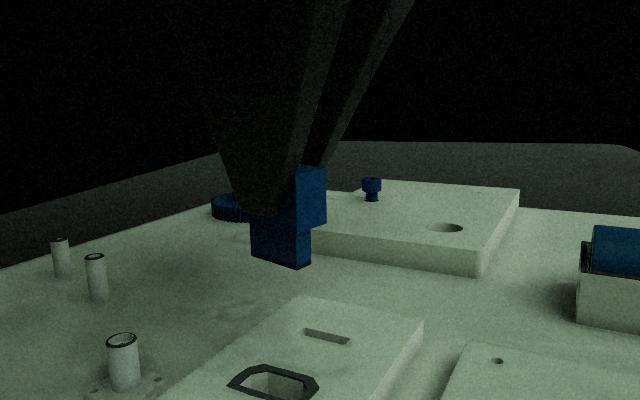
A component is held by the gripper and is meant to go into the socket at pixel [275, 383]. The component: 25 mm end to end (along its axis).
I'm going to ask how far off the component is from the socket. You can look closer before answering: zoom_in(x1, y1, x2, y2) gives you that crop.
zoom_in(140, 60, 480, 400)
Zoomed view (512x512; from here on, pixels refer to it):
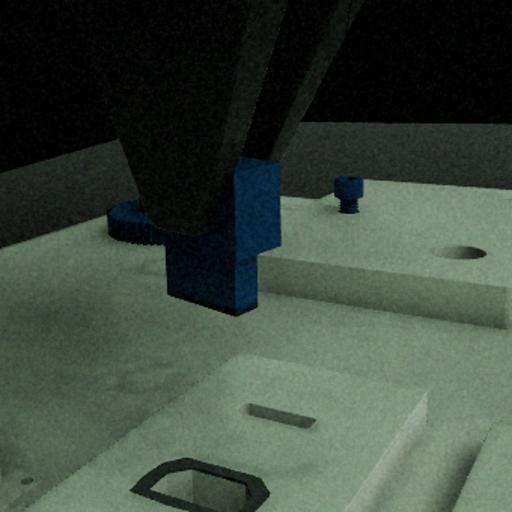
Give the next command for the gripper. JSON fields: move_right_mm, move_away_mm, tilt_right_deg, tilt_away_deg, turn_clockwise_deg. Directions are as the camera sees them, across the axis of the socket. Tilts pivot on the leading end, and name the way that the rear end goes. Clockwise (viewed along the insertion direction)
{"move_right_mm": -3.8, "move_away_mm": -9.8, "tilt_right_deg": 0, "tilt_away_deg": 1, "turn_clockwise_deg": 0}
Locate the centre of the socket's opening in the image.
[203, 487]
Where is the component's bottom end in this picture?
[217, 298]
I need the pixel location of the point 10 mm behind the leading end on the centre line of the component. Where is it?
[215, 245]
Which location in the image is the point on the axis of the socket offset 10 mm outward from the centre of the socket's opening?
[201, 436]
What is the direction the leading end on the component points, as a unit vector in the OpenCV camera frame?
[0.02, 0.97, 0.24]
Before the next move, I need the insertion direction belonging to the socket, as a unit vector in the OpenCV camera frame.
[0.02, 0.98, 0.22]
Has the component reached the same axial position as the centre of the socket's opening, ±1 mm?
No
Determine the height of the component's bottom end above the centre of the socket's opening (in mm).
31.7 mm
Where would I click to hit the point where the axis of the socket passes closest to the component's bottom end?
[196, 319]
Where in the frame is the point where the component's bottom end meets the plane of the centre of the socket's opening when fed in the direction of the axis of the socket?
[223, 456]
